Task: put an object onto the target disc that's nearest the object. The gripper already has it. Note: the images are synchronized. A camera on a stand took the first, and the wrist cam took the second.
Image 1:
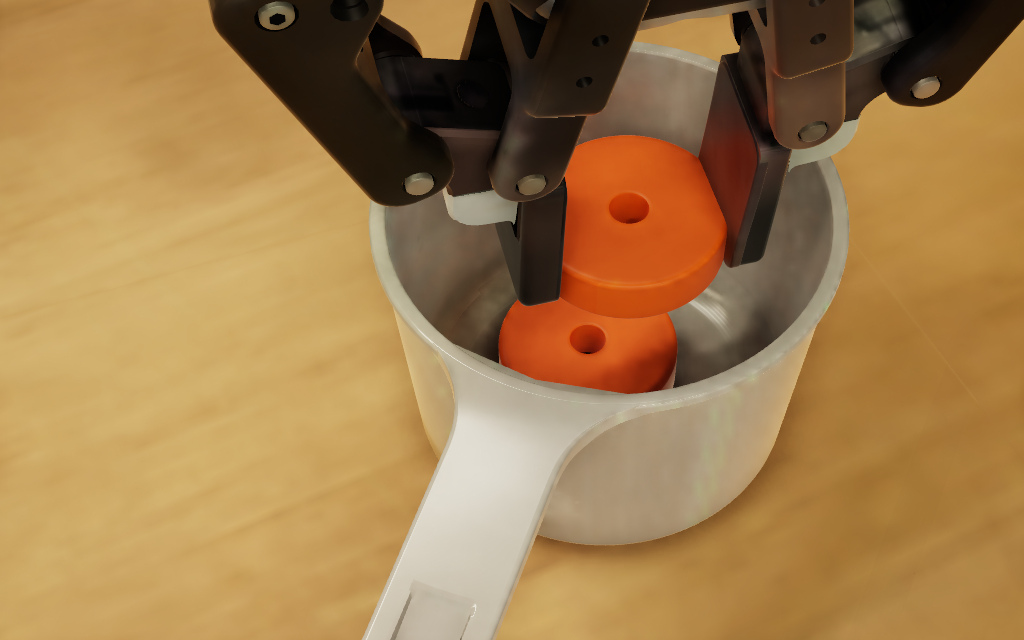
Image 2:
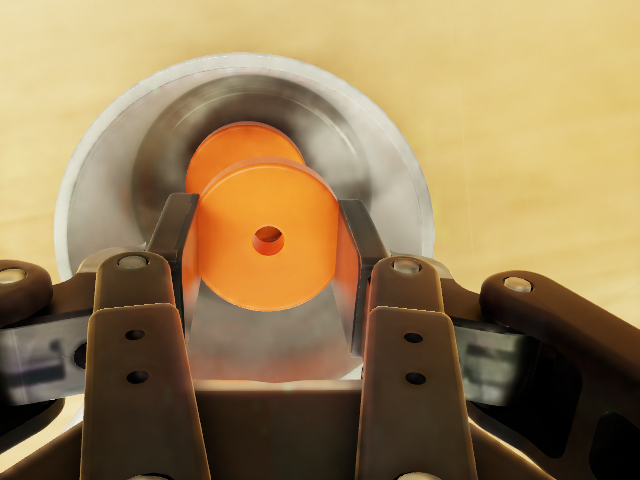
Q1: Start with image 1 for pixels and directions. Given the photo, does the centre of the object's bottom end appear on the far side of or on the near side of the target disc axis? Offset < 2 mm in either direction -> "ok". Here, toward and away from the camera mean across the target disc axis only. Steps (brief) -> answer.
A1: Image 1: leading end at [626, 241], target disc at [588, 341]
Image 2: leading end at [268, 228], target disc at [247, 187]
Let g be the gap along the axis, d the offset away from image 1's camera, and s the offset to the right in image 1
s ≈ 6.7 mm
In image 1 it looks 18.8 mm out along the axis: 0.58 g + 0.81 d - 0.01 s = 18.8
In image 2 it looks 9.1 mm out along the axis: 0.23 g - 0.96 d + 0.18 s = 9.1
Solving: g = 33.0 mm, d = -0.3 mm
Final answer: ok
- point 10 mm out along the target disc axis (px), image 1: [589, 311]
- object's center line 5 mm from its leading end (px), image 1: [627, 225]
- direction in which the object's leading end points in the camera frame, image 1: [0.01, 0.59, 0.81]
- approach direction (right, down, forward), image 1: [0.02, 0.59, 0.81]
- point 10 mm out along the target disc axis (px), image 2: [246, 195]
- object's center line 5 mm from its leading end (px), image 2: [268, 234]
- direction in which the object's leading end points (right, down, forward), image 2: [-0.08, -0.31, 0.95]
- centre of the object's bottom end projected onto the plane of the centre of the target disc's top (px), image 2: [268, 196]
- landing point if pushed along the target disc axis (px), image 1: [621, 344]
